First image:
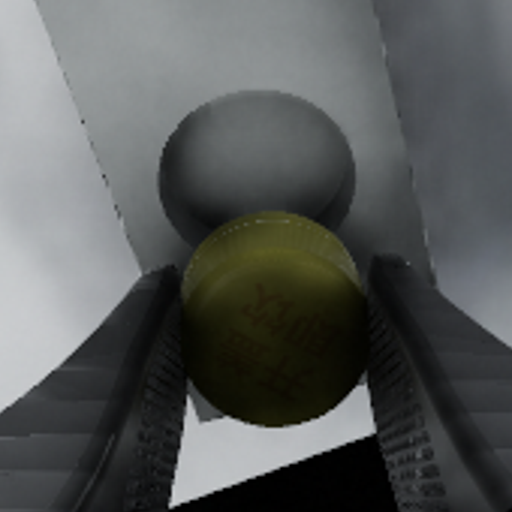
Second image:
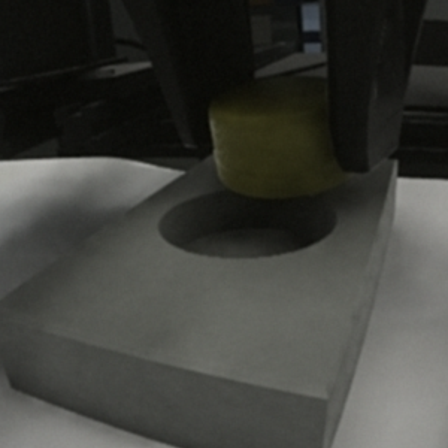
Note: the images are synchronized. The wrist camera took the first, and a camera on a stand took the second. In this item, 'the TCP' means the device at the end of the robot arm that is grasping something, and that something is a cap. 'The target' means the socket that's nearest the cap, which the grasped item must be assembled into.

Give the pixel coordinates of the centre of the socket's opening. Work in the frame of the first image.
(257, 182)
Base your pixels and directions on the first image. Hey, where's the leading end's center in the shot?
(270, 294)
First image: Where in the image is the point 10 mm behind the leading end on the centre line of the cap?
(274, 323)
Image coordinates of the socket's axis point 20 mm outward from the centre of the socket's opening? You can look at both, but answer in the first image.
(262, 245)
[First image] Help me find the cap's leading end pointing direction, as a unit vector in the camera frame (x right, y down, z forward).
[-0.01, -0.18, 0.98]
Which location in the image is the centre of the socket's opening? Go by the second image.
(247, 217)
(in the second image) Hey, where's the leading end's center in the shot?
(288, 164)
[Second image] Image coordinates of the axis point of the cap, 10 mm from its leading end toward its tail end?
(283, 121)
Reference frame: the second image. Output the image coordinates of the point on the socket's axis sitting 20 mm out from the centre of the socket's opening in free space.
(241, 114)
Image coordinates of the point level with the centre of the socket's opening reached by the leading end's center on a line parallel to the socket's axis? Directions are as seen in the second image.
(289, 186)
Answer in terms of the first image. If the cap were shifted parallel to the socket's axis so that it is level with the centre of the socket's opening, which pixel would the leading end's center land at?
(269, 277)
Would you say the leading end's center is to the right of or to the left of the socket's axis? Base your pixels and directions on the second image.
right
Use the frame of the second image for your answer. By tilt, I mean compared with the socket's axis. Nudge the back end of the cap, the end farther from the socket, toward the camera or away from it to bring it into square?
Away from it
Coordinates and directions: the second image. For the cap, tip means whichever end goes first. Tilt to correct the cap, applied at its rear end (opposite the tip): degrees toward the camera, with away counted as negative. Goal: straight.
-8°
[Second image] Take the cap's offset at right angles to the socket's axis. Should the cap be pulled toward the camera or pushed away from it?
pulled
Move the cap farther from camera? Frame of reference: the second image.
No
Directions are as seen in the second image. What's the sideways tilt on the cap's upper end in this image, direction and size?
Left, 5°
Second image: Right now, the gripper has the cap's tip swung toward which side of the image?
Right
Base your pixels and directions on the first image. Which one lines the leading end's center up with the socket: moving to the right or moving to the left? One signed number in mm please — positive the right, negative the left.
-0.7
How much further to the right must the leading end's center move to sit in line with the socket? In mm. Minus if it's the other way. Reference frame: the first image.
-0.7
